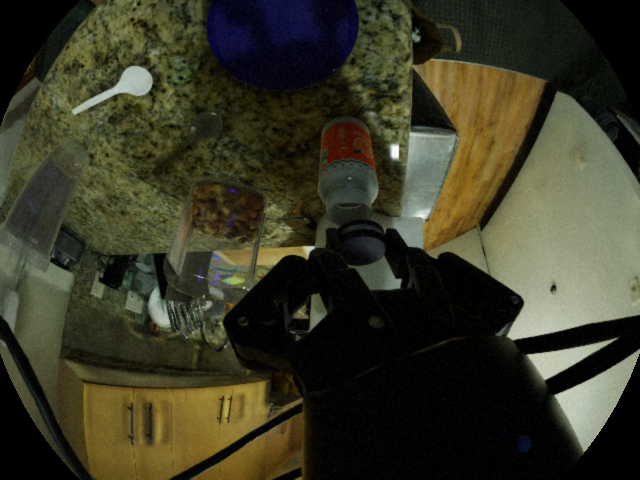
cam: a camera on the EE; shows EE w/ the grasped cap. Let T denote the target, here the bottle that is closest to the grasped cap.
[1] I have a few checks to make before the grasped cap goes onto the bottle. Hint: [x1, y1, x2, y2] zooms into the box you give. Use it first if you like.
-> [310, 170, 430, 290]
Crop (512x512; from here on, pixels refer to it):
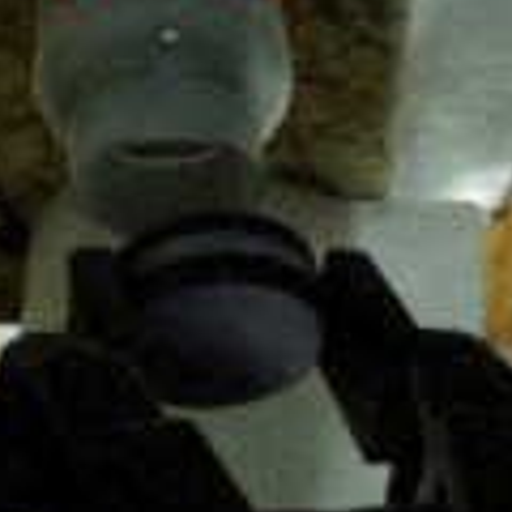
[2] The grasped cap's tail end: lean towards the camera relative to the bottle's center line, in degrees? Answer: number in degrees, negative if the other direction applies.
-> 11
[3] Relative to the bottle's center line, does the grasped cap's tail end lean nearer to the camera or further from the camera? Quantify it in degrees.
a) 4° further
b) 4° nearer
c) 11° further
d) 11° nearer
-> d
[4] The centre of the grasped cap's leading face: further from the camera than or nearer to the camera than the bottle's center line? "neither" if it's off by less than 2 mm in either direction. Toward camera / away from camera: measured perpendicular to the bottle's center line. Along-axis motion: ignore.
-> Further
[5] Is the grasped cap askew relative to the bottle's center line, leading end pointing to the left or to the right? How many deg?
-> 4° left
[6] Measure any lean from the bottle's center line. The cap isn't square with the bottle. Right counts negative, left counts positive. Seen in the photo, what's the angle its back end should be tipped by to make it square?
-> 4°
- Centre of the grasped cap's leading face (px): [209, 285]
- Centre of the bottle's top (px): [166, 191]
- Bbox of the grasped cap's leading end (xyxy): [100, 208, 317, 350]
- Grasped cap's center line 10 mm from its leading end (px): [215, 329]
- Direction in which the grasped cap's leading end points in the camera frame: [0.01, -0.77, 0.64]
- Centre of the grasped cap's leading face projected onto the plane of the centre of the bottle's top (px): [206, 219]
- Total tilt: 11°
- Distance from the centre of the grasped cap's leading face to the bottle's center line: 12 mm
